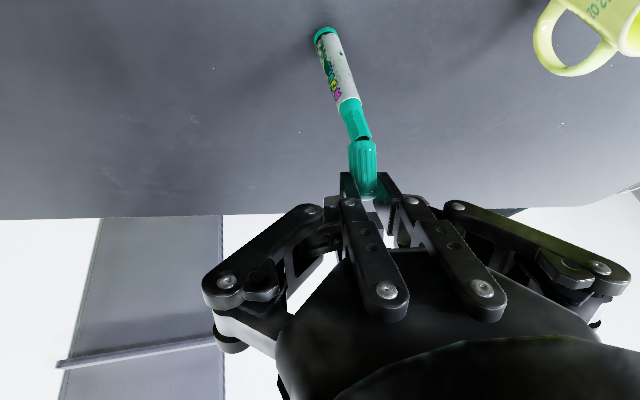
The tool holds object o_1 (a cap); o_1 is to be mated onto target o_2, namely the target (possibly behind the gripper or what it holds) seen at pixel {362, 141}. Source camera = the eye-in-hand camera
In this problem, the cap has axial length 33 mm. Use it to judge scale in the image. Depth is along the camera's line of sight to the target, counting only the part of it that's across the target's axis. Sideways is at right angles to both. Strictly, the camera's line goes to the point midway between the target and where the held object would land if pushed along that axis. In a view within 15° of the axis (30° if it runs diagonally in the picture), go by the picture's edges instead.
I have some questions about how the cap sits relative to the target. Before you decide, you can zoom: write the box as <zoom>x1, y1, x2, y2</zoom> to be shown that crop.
<zoom>290, 100, 420, 230</zoom>
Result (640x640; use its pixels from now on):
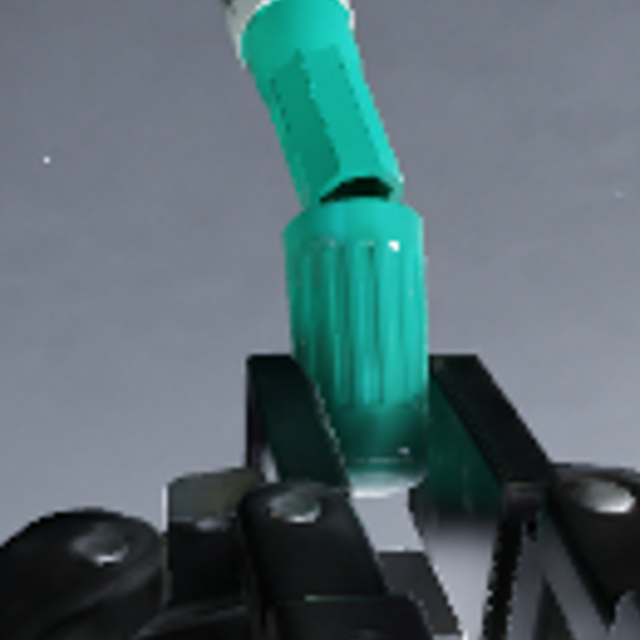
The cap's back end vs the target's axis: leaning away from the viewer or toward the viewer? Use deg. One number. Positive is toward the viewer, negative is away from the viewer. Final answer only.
-12
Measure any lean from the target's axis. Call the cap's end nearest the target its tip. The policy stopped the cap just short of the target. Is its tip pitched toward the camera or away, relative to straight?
Its tip is pitched toward the camera.
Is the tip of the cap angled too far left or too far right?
Too far right
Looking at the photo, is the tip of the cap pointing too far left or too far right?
It's pointing too far right.
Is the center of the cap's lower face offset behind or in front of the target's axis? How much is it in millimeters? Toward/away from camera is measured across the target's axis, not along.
in front, 2 mm
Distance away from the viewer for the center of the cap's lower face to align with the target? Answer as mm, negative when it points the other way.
2
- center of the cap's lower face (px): (351, 228)
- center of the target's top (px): (355, 203)
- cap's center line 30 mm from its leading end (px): (366, 461)
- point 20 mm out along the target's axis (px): (399, 327)
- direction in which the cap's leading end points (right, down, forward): [-0.02, -0.97, 0.25]
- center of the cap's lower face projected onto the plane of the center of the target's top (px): (340, 197)
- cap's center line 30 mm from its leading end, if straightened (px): (421, 428)
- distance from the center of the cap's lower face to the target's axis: 3 mm
